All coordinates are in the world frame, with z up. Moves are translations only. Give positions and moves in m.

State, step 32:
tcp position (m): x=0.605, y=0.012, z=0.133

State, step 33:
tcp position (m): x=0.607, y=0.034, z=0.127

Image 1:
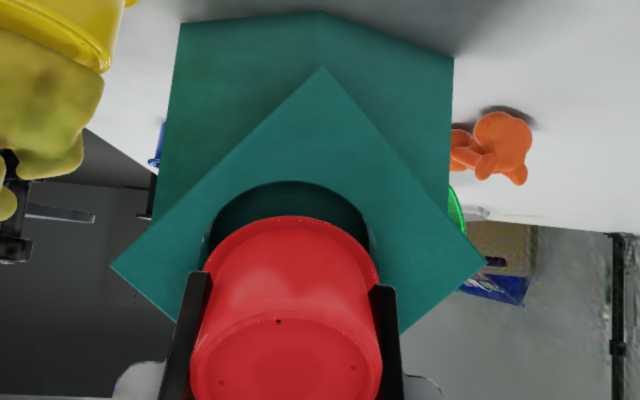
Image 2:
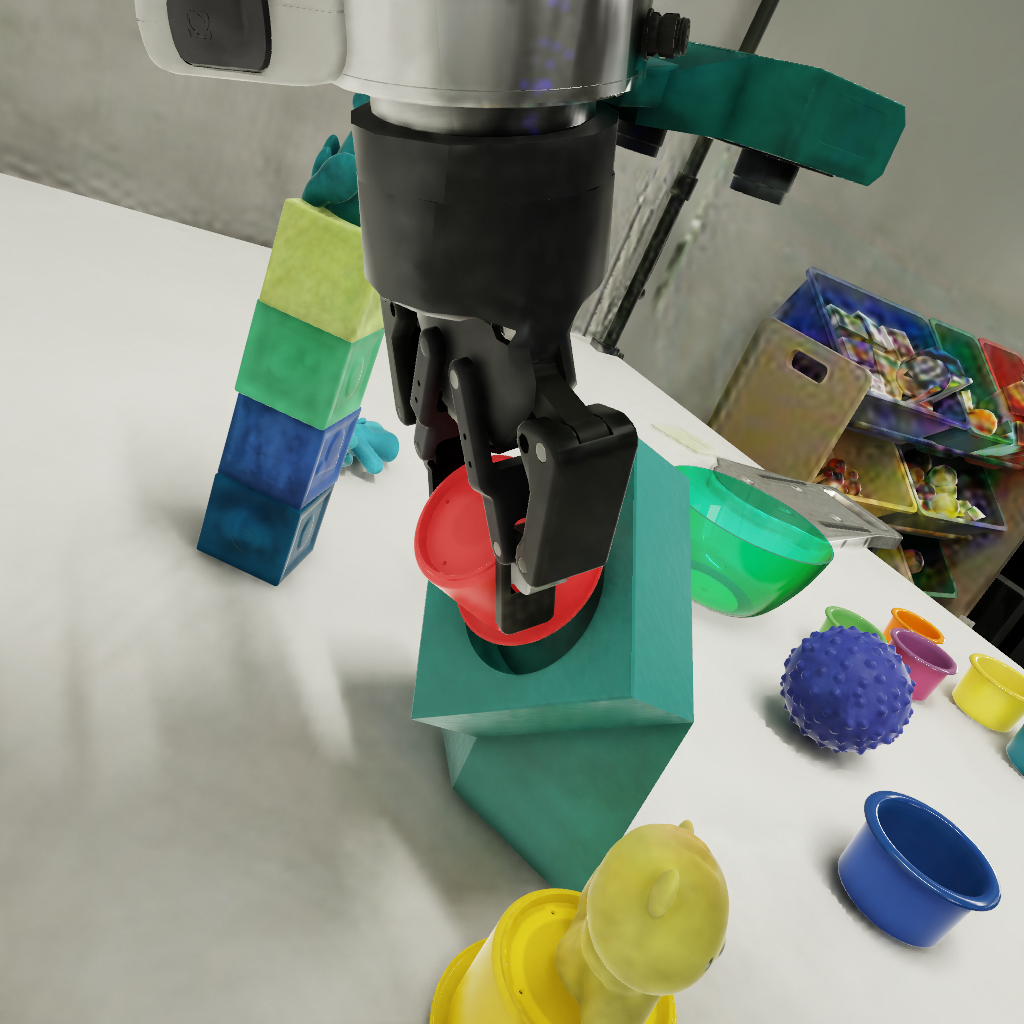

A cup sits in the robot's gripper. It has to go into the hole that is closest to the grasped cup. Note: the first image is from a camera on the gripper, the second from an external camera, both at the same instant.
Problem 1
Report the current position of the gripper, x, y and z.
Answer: x=0.607, y=0.034, z=0.127
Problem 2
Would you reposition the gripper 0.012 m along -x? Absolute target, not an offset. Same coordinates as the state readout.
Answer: x=0.595, y=0.034, z=0.127
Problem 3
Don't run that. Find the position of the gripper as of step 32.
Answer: x=0.605, y=0.012, z=0.133
